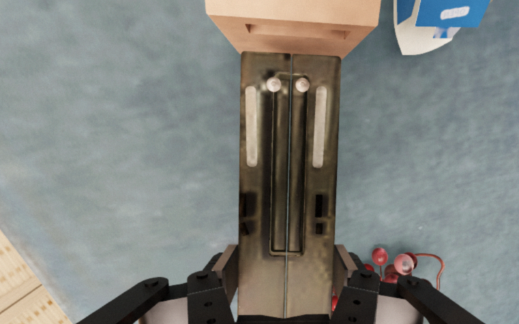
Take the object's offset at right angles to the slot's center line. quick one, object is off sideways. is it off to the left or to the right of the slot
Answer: to the left

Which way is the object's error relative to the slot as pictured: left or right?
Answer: Left

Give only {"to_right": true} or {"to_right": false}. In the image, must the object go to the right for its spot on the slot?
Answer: {"to_right": true}

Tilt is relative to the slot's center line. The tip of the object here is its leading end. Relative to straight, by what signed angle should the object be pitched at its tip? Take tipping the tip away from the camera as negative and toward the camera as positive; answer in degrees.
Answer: +16°

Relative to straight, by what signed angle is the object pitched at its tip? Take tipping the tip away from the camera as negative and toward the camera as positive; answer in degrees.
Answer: -16°

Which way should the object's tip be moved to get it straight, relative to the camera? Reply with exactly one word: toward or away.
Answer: toward
